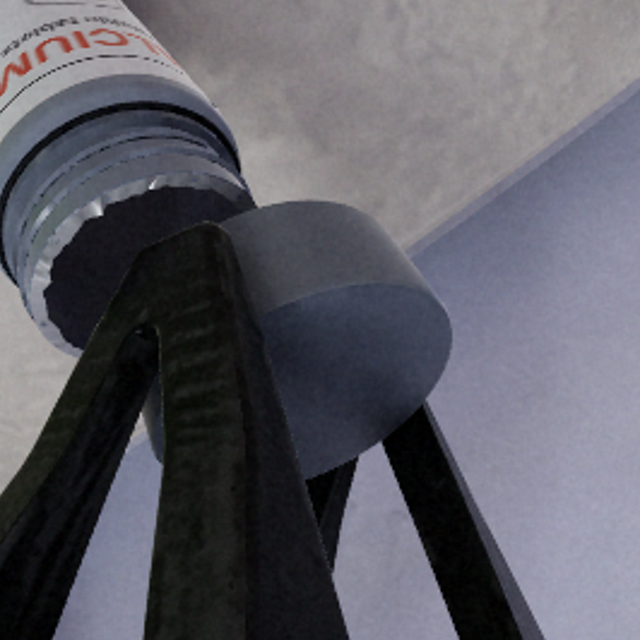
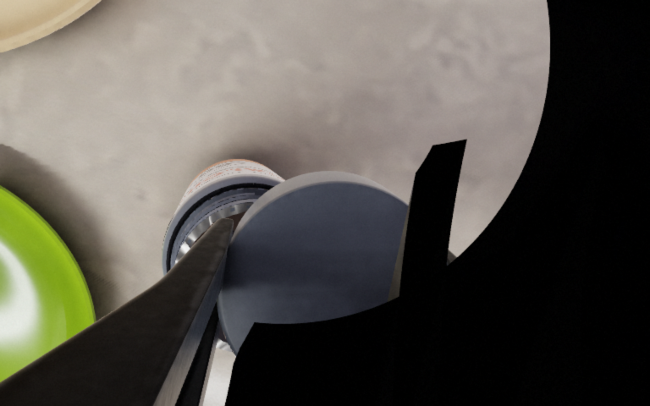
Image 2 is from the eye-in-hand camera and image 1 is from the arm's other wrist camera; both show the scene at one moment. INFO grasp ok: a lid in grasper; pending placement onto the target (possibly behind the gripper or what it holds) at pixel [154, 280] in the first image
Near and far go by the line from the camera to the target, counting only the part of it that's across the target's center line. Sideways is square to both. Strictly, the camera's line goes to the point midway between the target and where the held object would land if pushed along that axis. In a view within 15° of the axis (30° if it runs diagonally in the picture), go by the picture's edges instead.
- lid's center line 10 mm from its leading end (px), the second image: (332,285)
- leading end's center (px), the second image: (328,271)
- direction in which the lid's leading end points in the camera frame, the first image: [-0.33, -0.66, 0.68]
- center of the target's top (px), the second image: (254,280)
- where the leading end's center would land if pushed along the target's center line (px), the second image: (319,259)
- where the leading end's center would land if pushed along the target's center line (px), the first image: (243,282)
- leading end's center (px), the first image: (270,323)
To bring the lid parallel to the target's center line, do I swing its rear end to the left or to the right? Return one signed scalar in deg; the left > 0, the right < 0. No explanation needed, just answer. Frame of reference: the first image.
-5.2
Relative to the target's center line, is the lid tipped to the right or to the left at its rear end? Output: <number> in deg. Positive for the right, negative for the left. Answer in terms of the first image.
-5.2
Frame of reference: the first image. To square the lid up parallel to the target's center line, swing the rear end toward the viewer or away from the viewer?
away
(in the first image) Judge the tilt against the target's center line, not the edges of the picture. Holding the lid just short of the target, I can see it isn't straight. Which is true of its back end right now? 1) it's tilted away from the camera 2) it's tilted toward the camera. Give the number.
2
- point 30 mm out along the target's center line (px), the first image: (232,431)
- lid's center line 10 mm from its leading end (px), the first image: (293,367)
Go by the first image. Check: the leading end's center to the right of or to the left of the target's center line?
right
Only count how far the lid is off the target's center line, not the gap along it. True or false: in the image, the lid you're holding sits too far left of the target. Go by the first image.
False
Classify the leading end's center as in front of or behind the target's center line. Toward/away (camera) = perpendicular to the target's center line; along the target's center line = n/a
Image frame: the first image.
behind
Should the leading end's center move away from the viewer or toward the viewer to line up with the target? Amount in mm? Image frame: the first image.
12.1 mm toward
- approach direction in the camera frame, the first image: [-0.44, -0.67, 0.59]
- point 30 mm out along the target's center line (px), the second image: (265,326)
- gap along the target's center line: 10.4 mm
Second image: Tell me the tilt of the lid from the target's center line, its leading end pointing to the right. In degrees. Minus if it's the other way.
+7.5
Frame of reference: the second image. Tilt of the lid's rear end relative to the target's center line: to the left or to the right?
left
